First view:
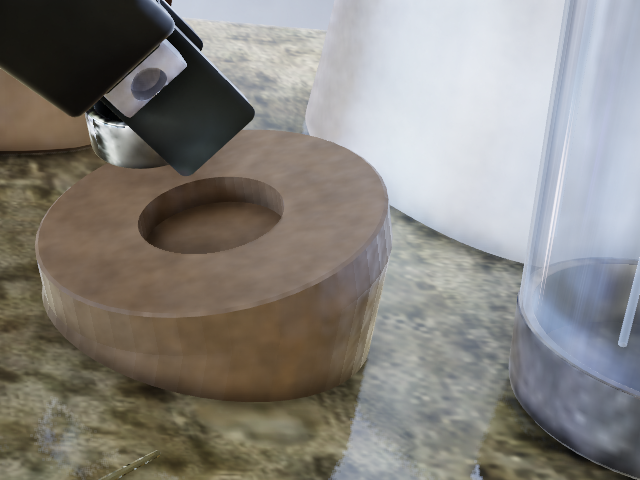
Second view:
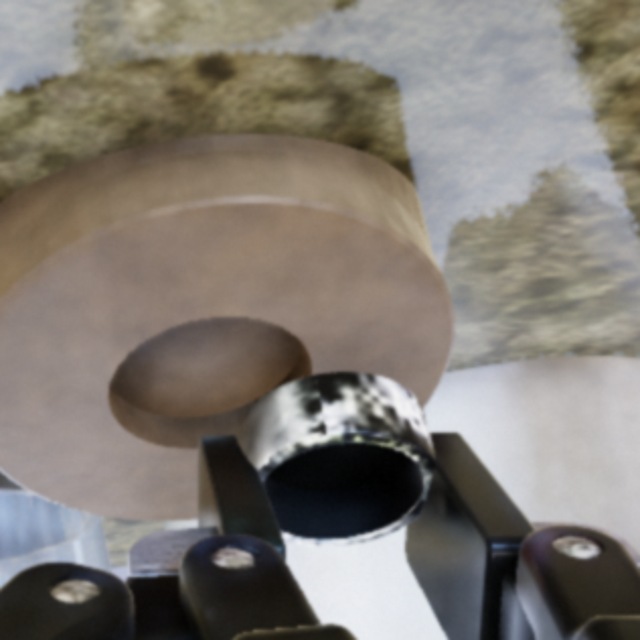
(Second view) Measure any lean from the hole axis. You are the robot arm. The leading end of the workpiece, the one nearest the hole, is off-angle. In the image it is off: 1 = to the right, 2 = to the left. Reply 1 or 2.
1
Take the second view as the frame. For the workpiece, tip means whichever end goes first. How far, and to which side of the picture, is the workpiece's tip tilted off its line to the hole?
5° to the right
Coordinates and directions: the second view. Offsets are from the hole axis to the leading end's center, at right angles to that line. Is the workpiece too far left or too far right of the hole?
right
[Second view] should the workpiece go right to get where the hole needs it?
no
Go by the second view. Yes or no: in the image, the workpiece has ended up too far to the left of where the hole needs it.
No
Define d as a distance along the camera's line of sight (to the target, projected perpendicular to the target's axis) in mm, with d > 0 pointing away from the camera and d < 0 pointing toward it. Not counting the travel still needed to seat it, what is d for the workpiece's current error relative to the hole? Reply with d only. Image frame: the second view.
-2.5
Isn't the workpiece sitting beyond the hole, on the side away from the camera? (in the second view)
No
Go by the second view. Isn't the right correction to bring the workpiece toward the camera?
No
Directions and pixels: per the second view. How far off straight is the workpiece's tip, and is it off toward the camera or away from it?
3°, away from the camera
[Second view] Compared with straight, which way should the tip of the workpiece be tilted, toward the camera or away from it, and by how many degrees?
Toward the camera, 3°
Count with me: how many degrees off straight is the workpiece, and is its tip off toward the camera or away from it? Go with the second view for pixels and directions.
3 degrees, away from the camera.
